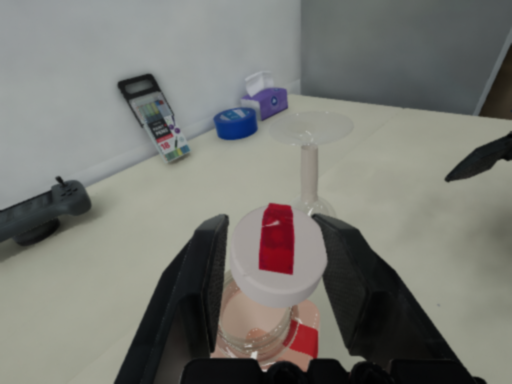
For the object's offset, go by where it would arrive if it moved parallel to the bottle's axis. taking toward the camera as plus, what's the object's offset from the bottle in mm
-8.7 mm

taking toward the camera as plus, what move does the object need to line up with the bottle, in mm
+8.7 mm

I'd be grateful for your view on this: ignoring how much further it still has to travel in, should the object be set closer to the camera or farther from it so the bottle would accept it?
closer

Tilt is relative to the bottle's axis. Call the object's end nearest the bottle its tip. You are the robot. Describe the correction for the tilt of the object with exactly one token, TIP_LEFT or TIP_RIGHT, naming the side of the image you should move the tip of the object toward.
TIP_RIGHT

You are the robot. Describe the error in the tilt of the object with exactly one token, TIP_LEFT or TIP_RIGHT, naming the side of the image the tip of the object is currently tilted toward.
TIP_LEFT

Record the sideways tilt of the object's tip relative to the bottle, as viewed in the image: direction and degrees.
Left, 7°

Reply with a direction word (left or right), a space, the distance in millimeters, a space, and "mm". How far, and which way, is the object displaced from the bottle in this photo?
right 14.6 mm

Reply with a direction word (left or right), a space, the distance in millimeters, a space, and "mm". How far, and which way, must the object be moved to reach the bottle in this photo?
left 14.6 mm

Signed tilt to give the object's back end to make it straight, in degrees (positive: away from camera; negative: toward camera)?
+14°
